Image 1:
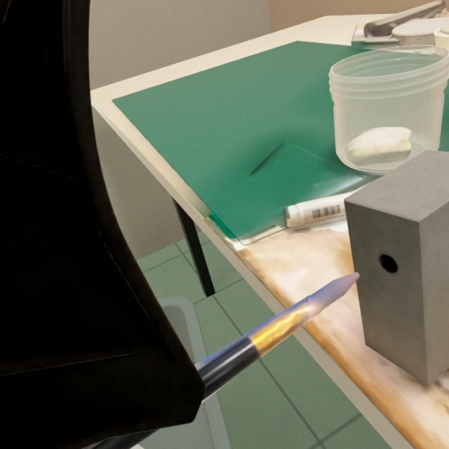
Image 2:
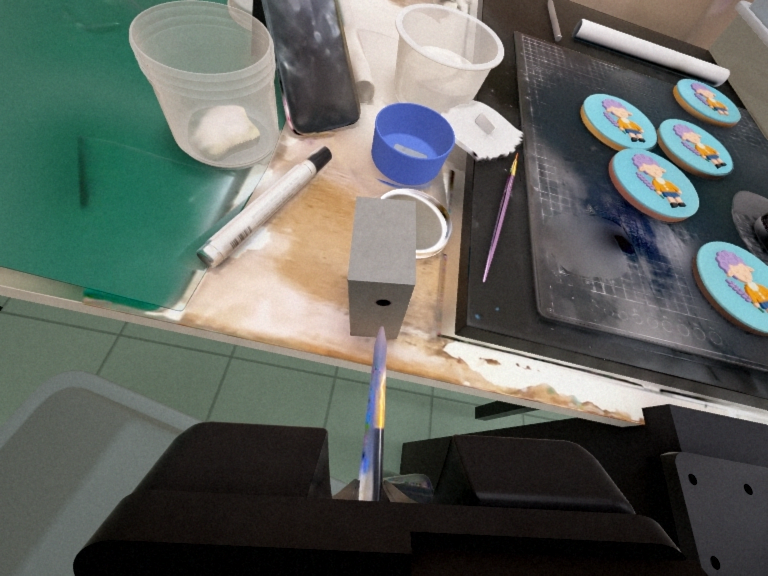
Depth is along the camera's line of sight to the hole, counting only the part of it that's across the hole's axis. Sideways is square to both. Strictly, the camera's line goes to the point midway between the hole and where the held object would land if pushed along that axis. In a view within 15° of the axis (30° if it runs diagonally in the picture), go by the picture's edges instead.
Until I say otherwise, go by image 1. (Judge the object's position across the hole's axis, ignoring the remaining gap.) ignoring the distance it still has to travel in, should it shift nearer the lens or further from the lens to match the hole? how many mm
further from the lens, 3.2 mm

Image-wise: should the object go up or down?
Down
